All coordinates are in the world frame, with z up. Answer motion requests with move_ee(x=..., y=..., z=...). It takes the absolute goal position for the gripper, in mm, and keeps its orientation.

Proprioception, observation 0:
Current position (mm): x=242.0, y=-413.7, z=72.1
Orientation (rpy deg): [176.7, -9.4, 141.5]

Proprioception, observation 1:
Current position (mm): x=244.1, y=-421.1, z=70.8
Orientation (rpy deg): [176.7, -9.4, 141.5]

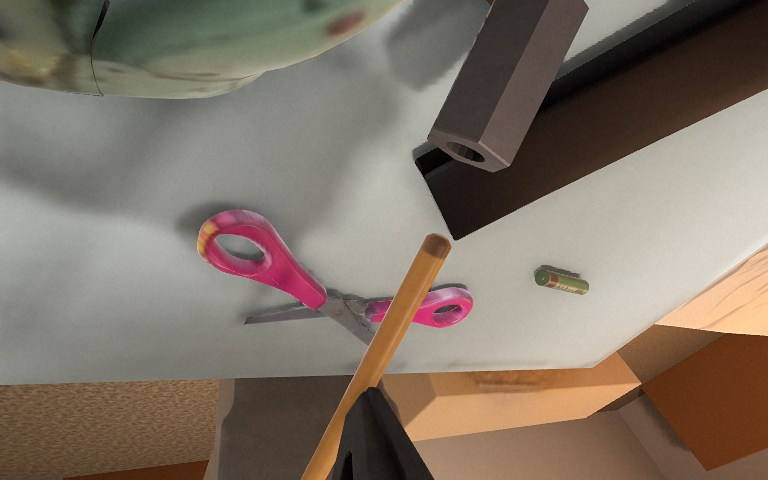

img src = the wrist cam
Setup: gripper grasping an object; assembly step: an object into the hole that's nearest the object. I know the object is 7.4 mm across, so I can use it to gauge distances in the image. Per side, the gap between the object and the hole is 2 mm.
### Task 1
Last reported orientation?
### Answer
[176.7, -9.4, 141.5]
